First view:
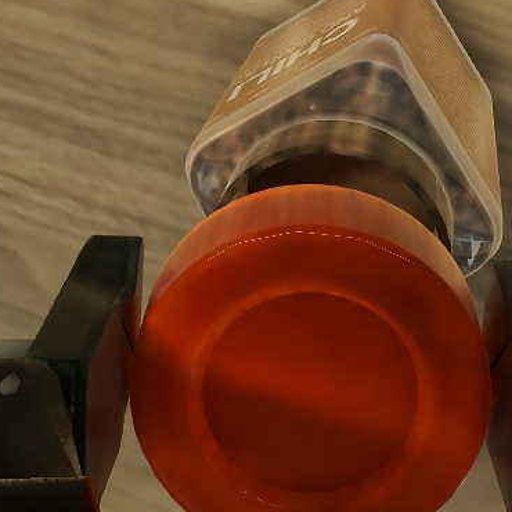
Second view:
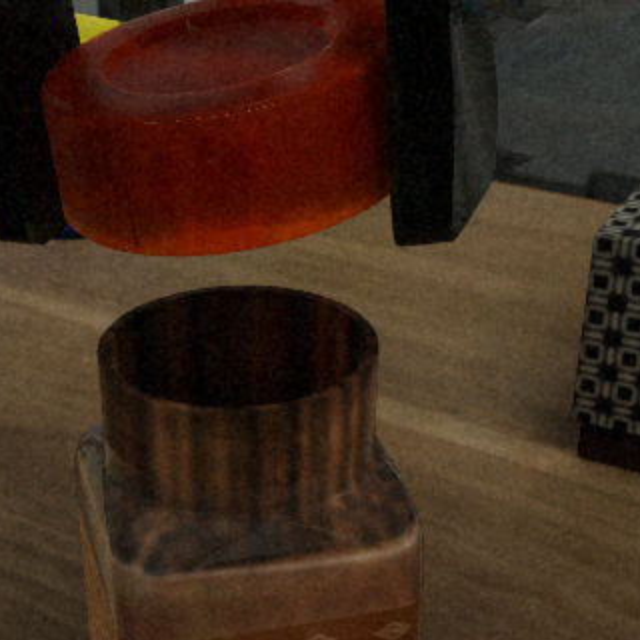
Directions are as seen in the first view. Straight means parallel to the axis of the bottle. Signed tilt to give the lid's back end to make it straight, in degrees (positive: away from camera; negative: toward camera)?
+6.0°
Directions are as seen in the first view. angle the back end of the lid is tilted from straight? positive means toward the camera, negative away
+6.0°
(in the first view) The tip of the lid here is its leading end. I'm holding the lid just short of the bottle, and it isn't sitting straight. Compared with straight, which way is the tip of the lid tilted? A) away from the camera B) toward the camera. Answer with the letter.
A
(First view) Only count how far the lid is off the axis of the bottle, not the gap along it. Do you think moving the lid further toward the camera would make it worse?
No
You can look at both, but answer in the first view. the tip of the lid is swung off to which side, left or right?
left
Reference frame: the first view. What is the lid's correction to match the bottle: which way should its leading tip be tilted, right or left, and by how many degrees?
Right, 5.0 degrees
